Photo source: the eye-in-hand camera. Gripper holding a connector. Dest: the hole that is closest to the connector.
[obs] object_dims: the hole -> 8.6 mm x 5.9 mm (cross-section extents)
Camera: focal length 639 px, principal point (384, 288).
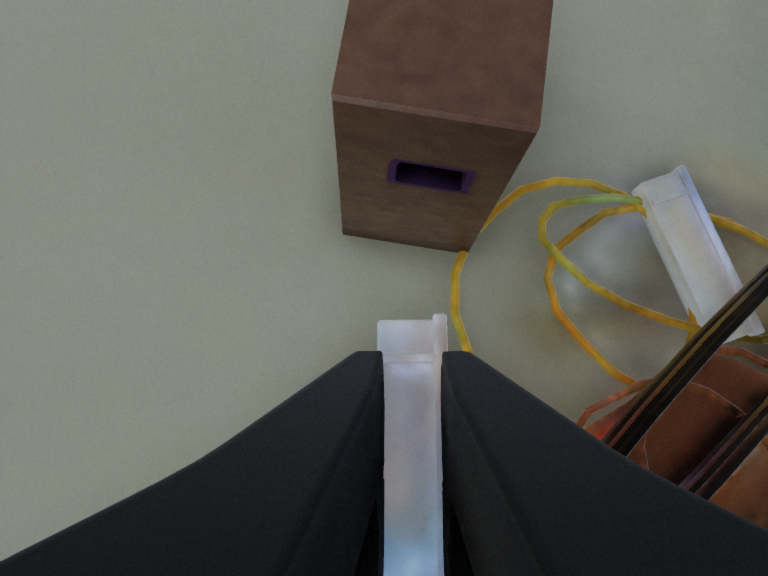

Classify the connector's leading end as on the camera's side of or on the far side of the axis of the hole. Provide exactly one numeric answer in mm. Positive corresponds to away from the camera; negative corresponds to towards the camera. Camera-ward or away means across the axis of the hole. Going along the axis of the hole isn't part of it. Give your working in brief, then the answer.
Leading end at (412, 317), hole at (429, 177)
Gap along the axis ≈ 18.8 mm
Pushed straight in, it lands at (434, 162)
Its miss has a component of 15.2 px towards the camera
Scale that way ≈ 3.52 px/mm
Offset = 15.2 / 3.52 = 4.3 mm
=> -4.3

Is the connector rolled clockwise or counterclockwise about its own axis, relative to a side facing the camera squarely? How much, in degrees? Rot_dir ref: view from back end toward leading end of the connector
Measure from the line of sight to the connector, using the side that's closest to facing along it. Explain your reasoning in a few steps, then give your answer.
Across its leading end, its midline runs from (378, 318) to (446, 317)
Square to the camera, that would run from (378, 317) to (446, 317)
So it's rolled about 1° counterclockwise
=> counterclockwise, 1°

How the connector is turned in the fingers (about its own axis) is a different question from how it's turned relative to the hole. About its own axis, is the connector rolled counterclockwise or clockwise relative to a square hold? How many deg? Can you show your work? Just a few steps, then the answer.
Across its leading end, its midline runs from (378, 318) to (446, 317)
Square in the fingers, that would run from (378, 317) to (446, 317)
So it's rolled about 1° counterclockwise
=> counterclockwise, 1°

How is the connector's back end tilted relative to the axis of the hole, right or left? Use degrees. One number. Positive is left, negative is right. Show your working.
Leading end at (412, 317)
20 mm back along its center line: (413, 508)
If it were straight, that would be at (384, 505)
The difference has a component of 29.3 px right
At about 9.71 px/mm, that's 29.3 / 9.71 = 3.0 mm
Its back end leans asin(3.0 / 20) = 9° that way, so its leading end points left
=> -9

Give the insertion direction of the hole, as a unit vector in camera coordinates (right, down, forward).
[0.15, -0.96, 0.24]
